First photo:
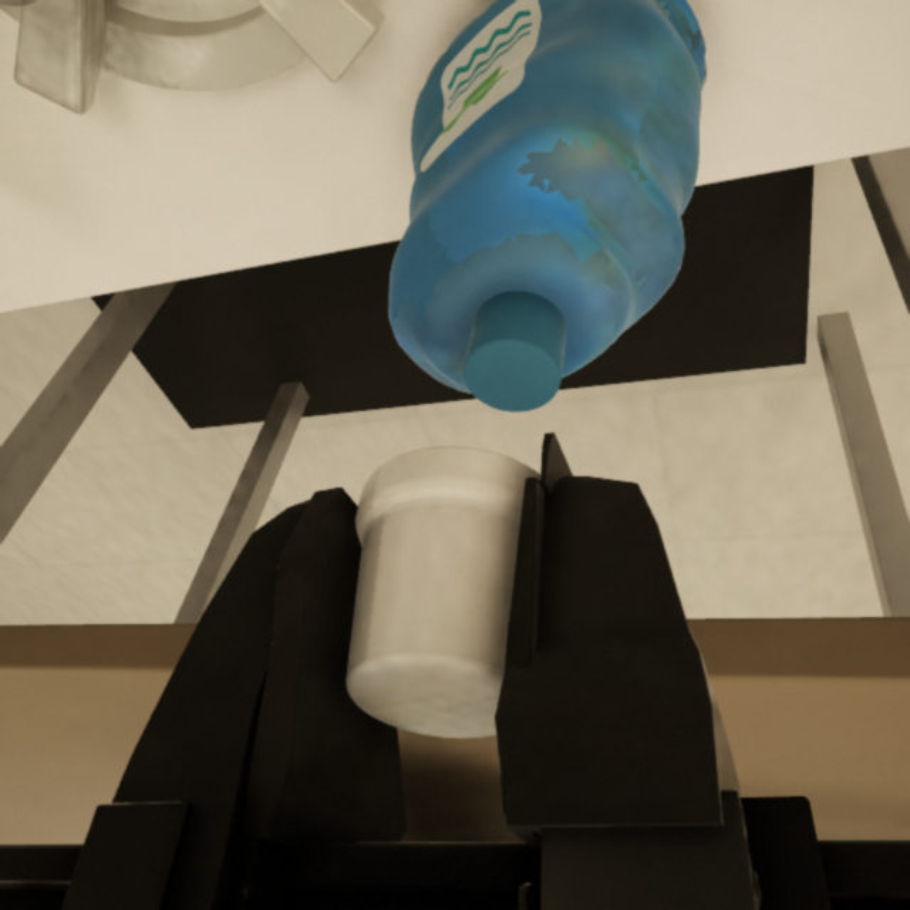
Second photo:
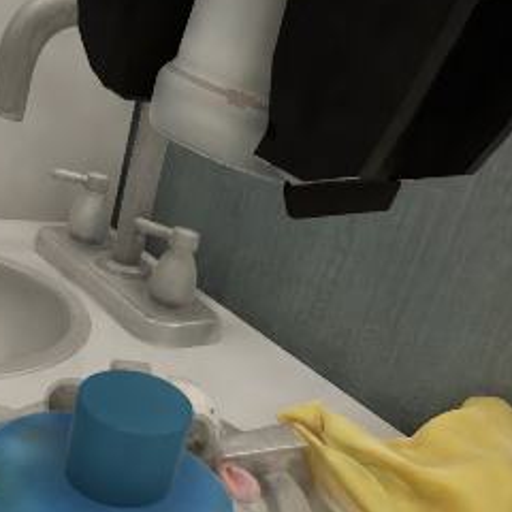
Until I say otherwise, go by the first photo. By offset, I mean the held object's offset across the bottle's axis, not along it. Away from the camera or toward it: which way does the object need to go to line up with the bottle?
away
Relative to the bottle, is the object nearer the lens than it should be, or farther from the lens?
Nearer
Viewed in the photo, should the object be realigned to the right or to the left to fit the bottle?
Right
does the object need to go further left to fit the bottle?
no
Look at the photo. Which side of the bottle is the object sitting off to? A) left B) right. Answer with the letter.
A
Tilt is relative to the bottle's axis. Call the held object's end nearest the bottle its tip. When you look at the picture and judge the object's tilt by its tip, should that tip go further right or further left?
The tip should go further right.
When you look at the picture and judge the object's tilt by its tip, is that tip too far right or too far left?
The tip is too far left.
